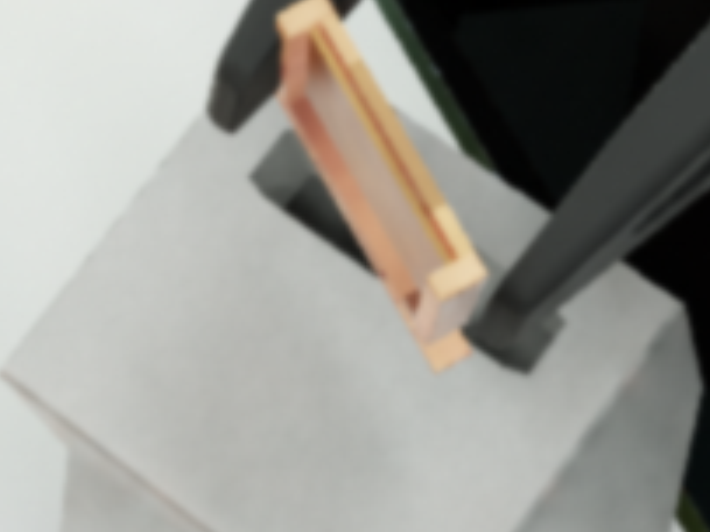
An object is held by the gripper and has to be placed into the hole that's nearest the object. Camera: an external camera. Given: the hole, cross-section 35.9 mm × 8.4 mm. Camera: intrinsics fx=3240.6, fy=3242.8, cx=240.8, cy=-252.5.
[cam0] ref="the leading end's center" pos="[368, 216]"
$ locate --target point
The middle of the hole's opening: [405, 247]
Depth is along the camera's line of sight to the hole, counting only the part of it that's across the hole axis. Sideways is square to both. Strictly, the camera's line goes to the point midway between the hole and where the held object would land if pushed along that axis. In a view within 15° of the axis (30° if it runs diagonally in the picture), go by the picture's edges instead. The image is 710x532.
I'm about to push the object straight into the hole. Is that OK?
No. Tilt the object's rear end 6 degrees left and 11 degrees away from the camera, pivoting on its leading end. Turn it 23 degrees counterclockwise, as seen from its rear end. Shift the object 2.0 mm right and 1.1 mm away from the camera. Then push it straight in.
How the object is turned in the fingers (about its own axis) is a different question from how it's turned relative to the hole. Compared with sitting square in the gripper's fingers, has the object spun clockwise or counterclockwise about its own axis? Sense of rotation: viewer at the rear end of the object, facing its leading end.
clockwise
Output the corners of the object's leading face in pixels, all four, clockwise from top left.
[267, 82], [303, 62], [471, 354], [435, 375]
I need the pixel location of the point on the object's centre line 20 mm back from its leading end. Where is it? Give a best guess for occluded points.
[375, 177]
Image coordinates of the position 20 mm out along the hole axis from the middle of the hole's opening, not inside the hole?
[376, 185]
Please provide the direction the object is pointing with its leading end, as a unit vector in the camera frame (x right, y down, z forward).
[0.00, 0.31, 0.95]
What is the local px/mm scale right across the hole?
9.9
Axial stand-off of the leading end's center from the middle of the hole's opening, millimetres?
16.4 mm
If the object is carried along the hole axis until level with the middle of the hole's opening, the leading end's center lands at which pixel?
[392, 265]
